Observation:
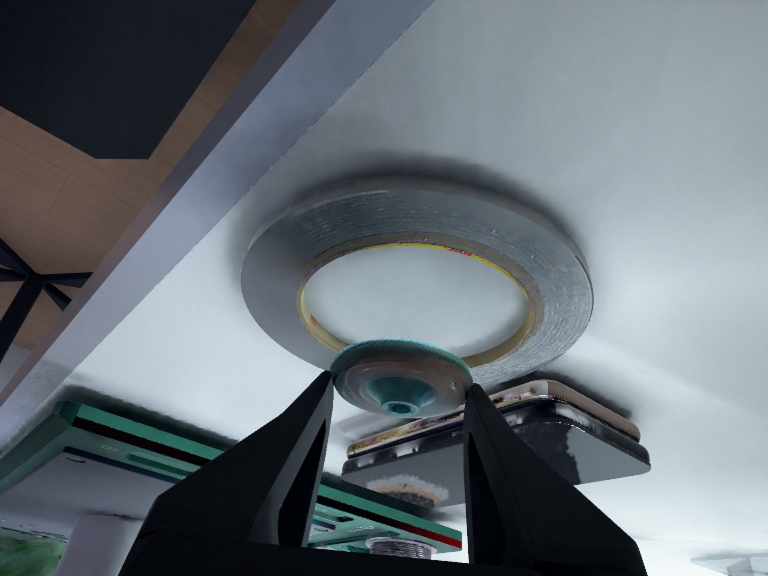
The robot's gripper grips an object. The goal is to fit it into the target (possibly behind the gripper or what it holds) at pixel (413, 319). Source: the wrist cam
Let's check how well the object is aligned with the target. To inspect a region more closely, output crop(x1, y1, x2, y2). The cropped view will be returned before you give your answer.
crop(180, 70, 610, 500)
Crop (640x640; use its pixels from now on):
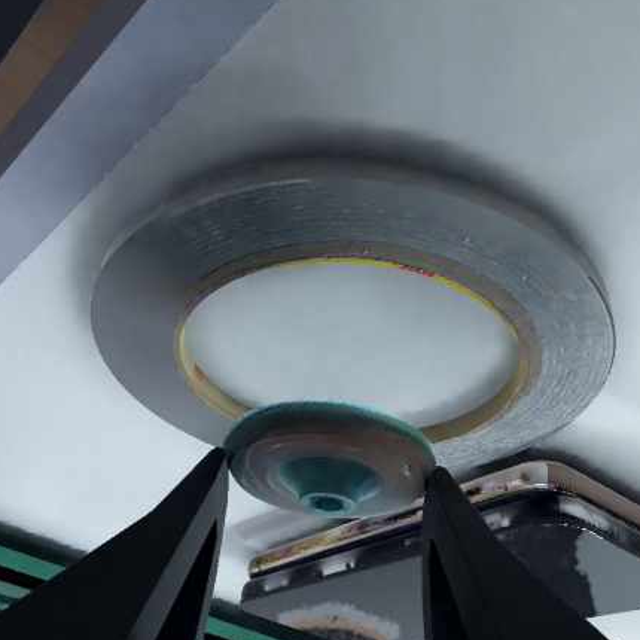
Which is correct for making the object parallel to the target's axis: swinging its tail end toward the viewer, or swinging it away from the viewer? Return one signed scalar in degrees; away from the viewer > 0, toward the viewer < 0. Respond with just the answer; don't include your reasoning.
0
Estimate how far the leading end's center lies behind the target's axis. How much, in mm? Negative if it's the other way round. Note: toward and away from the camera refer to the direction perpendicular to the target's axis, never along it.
-8.5
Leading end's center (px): [330, 443]
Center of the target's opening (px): [347, 371]
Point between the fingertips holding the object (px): [326, 479]
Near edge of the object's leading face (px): [333, 393]
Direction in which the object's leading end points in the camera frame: [0.10, -0.81, 0.58]
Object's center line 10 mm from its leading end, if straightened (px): [326, 488]
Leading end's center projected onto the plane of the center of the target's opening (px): [338, 350]
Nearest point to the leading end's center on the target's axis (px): [340, 463]
